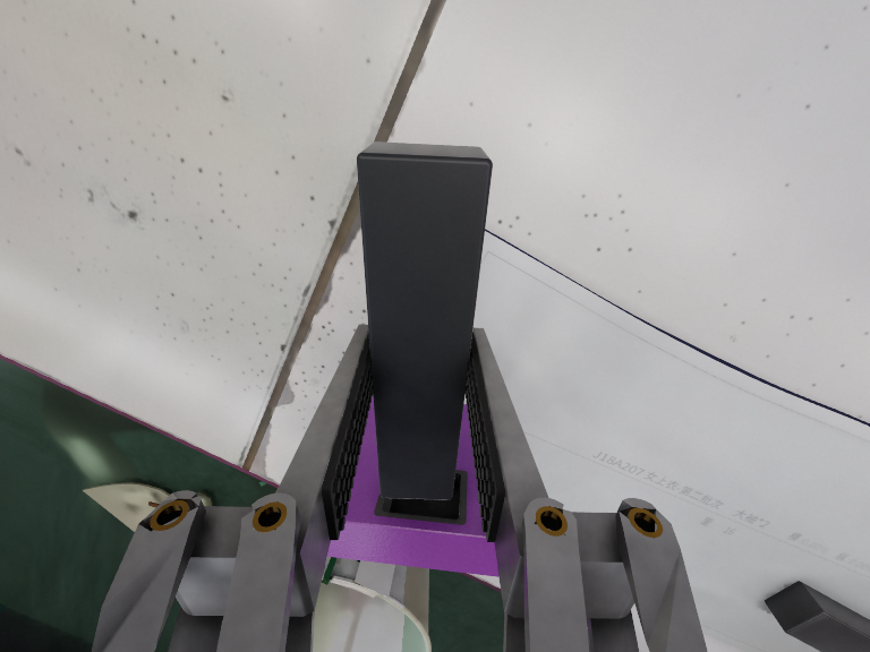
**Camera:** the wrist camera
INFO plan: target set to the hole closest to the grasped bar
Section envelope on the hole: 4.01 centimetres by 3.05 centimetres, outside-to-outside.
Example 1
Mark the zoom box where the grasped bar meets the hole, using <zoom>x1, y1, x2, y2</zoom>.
<zoom>180, 212, 620, 652</zoom>
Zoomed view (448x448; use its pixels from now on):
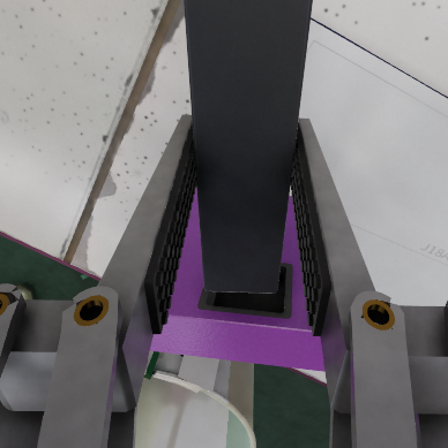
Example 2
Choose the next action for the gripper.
Tilt the grasped bar's back end 10° farther from the camera, pivoting on its leading end. Turn it 6° clockwise, as seen from its back end. Move the grasped bar 3.3 mm right and 7.0 mm farther from the camera. Then push it straight in.
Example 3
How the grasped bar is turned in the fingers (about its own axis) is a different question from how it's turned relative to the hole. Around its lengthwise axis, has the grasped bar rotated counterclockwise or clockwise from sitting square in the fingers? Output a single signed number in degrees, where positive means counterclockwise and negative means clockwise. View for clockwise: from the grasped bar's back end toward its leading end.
-1
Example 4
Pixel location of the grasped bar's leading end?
(242, 269)
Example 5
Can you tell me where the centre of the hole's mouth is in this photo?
(248, 284)
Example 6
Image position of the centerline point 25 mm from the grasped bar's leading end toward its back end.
(242, 236)
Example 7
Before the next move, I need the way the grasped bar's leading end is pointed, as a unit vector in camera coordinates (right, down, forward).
[-0.04, 0.84, 0.55]
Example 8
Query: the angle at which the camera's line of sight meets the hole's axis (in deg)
42
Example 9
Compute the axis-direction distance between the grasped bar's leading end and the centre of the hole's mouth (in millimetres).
18.2
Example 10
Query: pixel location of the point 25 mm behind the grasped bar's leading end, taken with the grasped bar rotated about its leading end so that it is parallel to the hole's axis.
(242, 229)
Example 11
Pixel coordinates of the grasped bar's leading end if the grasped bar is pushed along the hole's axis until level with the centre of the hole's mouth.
(241, 295)
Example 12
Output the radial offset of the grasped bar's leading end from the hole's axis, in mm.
7.8
